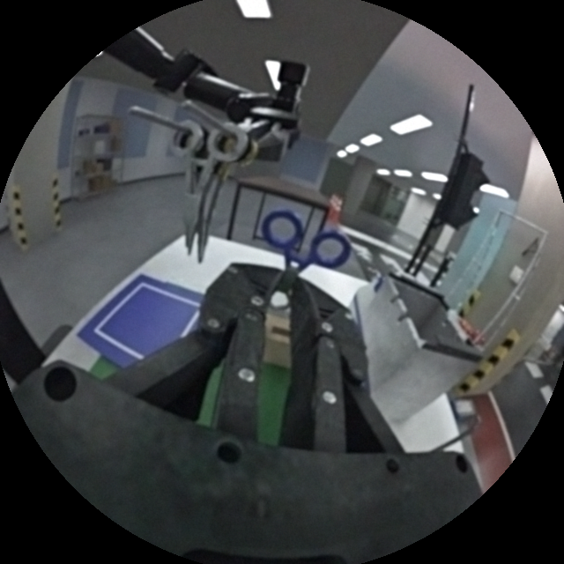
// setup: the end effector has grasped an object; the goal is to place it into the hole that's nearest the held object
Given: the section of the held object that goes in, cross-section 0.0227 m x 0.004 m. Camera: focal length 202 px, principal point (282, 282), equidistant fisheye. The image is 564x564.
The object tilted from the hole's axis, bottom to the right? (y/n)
no
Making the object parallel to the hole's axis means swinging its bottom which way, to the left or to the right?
right
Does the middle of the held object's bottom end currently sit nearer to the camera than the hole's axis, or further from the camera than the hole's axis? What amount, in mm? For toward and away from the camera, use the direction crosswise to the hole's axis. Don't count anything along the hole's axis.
further, 8 mm
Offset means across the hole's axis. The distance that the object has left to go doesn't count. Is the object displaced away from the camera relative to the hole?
Yes
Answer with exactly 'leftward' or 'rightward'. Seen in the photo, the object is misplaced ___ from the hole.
leftward
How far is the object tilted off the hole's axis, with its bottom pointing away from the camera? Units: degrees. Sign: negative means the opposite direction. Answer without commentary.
4
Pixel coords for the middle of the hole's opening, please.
(287, 333)
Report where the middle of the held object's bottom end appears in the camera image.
(273, 309)
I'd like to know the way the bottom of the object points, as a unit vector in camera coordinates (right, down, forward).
[-0.34, 0.73, 0.59]
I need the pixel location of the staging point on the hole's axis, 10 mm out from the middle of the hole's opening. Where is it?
(290, 325)
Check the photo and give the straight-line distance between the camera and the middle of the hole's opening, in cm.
17.4 cm
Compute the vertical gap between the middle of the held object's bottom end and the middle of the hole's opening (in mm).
13 mm
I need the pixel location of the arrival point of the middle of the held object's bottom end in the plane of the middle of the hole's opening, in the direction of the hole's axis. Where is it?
(270, 320)
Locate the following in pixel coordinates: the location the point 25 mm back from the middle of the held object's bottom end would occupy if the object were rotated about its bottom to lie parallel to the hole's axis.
(281, 285)
